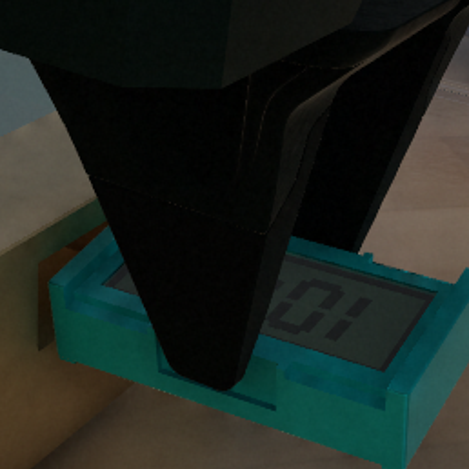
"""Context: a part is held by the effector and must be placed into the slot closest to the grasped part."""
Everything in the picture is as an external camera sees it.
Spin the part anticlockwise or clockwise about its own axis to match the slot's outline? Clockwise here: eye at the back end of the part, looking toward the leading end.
Clockwise

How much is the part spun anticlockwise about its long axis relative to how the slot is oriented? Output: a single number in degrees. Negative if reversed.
10

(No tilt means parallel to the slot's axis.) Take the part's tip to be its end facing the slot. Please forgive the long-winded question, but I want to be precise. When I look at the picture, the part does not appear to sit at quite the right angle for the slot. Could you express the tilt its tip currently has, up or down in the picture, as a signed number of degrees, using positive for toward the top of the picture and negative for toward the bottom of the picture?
-2°

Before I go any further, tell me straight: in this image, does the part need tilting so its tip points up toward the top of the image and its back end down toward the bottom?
Yes

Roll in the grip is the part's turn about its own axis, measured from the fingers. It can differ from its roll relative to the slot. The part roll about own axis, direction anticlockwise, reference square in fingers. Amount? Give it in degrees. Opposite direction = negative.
12
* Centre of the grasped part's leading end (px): [106, 267]
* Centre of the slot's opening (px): [97, 268]
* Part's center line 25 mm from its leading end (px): [234, 306]
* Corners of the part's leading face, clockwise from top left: [45, 282], [153, 181], [159, 255], [55, 359]
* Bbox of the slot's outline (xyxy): [37, 191, 152, 352]
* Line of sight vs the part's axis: 61°
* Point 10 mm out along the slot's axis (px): [146, 285]
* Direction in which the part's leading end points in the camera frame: [-0.89, -0.25, 0.38]
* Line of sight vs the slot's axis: 61°
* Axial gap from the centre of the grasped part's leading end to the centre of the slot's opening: 1.9 mm
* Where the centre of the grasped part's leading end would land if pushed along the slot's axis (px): [97, 264]
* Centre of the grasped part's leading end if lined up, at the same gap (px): [106, 272]
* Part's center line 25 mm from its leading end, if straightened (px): [232, 311]
